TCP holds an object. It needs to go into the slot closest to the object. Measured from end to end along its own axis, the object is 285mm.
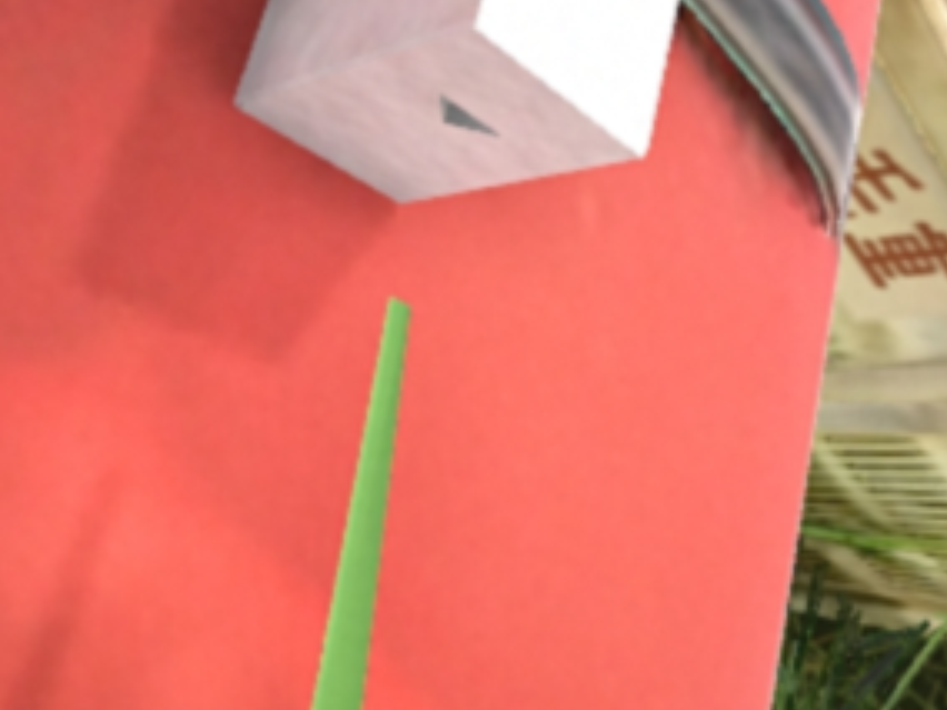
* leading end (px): (398, 301)
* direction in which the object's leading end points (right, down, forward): [0.09, -0.92, 0.38]
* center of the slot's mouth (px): (457, 119)
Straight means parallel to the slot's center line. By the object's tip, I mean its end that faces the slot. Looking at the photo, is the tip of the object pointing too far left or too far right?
It's pointing too far left.
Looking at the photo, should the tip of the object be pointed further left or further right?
It should be pointed further right.
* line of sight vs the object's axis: 67.1°
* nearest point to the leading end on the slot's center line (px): (404, 318)
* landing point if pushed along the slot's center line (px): (453, 94)
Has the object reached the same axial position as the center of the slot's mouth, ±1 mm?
no
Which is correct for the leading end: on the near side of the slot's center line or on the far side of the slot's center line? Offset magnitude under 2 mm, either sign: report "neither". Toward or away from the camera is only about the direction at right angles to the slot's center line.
near side
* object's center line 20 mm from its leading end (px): (349, 606)
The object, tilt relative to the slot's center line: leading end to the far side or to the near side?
far side
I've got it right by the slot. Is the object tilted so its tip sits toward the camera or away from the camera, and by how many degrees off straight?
Tip away from the camera, 6.2°
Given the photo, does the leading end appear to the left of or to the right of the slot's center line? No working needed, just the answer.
left
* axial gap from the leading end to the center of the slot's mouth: 15.8 mm
